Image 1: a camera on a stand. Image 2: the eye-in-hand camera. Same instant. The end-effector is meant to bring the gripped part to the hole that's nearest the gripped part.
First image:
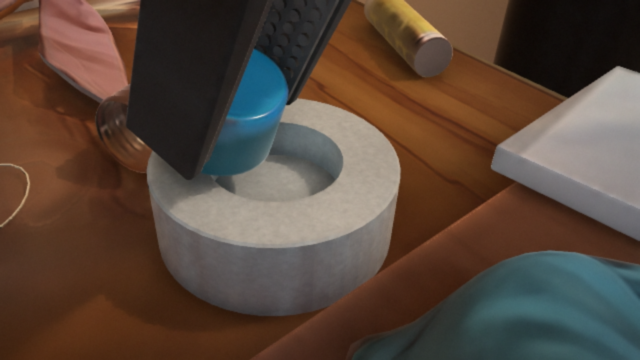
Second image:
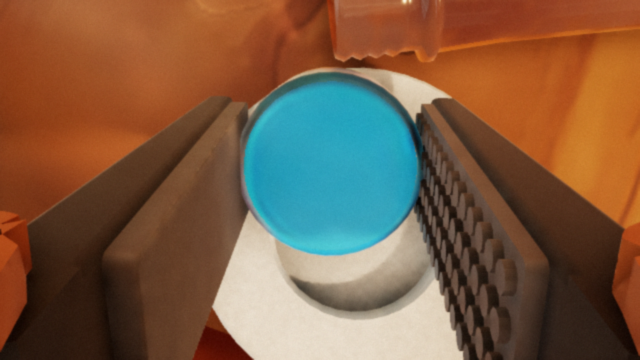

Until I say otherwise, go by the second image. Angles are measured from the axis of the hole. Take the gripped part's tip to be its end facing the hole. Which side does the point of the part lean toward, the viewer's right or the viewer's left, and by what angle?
The viewer's right, 2°
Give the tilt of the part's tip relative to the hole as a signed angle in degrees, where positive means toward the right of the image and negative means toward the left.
+2°
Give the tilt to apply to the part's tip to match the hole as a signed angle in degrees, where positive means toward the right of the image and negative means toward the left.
-2°
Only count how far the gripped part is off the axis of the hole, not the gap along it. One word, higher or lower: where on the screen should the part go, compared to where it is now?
lower
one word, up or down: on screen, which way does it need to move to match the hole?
down
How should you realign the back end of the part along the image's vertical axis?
Tilt it up
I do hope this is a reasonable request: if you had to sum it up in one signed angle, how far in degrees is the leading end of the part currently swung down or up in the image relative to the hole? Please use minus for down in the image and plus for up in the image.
+18°
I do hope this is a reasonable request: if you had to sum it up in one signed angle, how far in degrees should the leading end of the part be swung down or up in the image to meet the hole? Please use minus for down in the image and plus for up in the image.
-18°
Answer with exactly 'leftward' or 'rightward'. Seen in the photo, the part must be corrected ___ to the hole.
rightward
